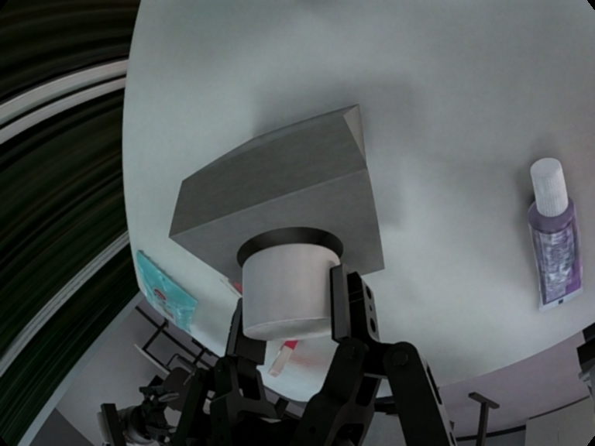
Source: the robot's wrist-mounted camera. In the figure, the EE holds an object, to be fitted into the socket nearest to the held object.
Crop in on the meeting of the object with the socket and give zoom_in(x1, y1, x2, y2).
zoom_in(160, 170, 380, 390)
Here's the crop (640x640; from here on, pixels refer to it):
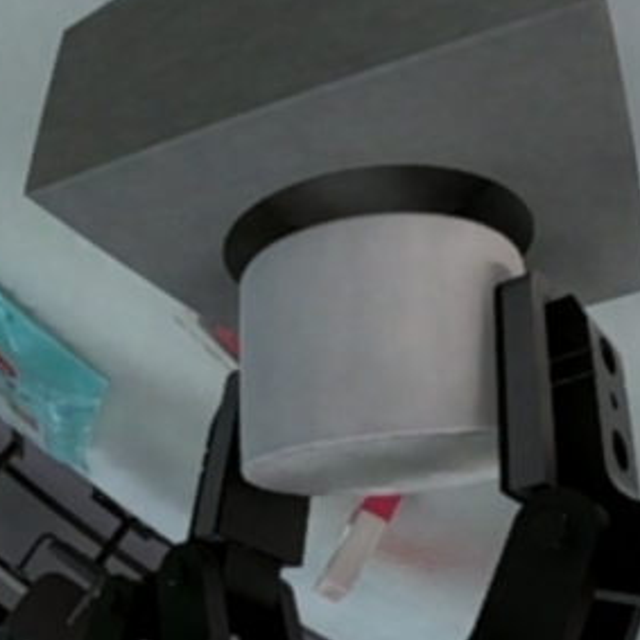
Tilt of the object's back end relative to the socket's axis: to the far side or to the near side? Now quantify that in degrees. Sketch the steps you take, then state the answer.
Leading end at (382, 282)
30 mm back along its center line: (396, 433)
If it were straight, that would be at (398, 432)
The difference has a component of 0.6 px to the far side
At about 1.38 px/mm, that's 0.6 / 1.38 = 0.4 mm
Its back end leans asin(0.4 / 30) = 1° that way, so its leading end points to the near side
So: far side, 1 degree
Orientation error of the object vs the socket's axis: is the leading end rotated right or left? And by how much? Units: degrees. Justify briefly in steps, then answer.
Leading end at (382, 282)
30 mm back along its center line: (396, 433)
If it were straight, that would be at (398, 432)
The difference has a component of 1.9 px left
At about 5.74 px/mm, that's 1.9 / 5.74 = 0.3 mm
Its back end leans asin(0.3 / 30) = 1° that way, so its leading end points right
So: right, 1 degree
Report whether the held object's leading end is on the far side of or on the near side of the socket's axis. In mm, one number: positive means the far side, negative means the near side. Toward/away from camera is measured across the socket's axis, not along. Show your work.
Leading end at (382, 282), socket at (380, 255)
Gap along the axis ≈ 3.3 mm
Pushed straight in, it lands at (380, 267)
Its miss has a component of 11.6 px to the far side
Scale that way ≈ 2.43 px/mm
Offset = 11.6 / 2.43 = 4.8 mm
So: 4.8
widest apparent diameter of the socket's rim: 312 px
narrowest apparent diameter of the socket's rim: 151 px
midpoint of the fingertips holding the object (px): (395, 363)
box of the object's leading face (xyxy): [241, 209, 521, 334]
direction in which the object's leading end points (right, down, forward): [-0.09, -0.81, 0.58]
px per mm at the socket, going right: 5.3
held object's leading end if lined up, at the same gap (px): (381, 270)
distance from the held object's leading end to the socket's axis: 4.8 mm
